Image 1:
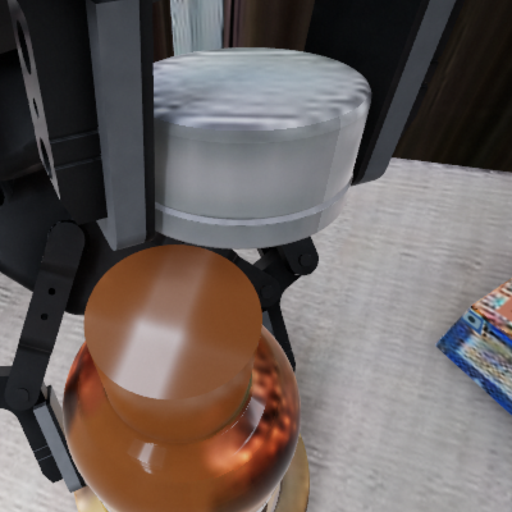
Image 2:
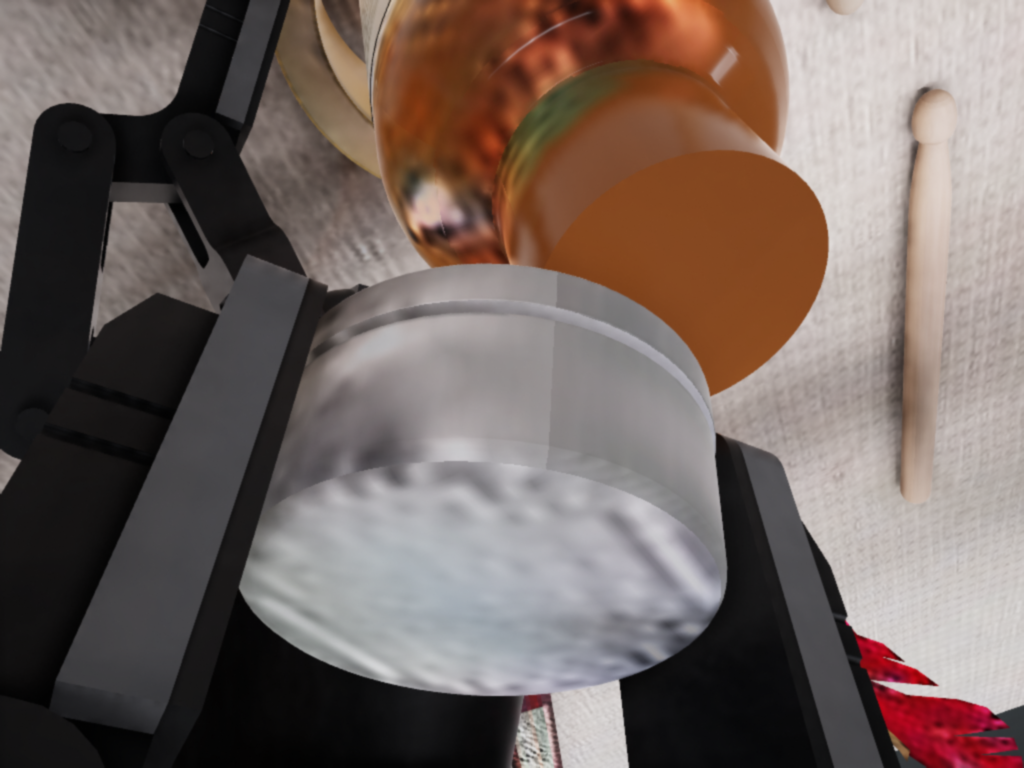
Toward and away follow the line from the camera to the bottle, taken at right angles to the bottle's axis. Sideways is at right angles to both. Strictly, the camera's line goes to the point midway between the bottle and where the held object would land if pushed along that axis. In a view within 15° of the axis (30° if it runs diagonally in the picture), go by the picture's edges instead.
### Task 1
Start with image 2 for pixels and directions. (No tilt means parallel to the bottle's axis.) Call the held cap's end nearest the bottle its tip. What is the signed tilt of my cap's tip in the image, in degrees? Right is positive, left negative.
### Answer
15.4°
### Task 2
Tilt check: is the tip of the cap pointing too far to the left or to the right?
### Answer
right
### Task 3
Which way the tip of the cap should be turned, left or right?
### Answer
It should be turned to the left.
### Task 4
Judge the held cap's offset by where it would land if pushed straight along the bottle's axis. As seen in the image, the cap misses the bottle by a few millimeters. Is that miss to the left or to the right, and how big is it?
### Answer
To the left, 23.1 mm
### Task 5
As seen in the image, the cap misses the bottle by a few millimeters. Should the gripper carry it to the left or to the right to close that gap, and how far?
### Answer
To the right, 23.1 mm
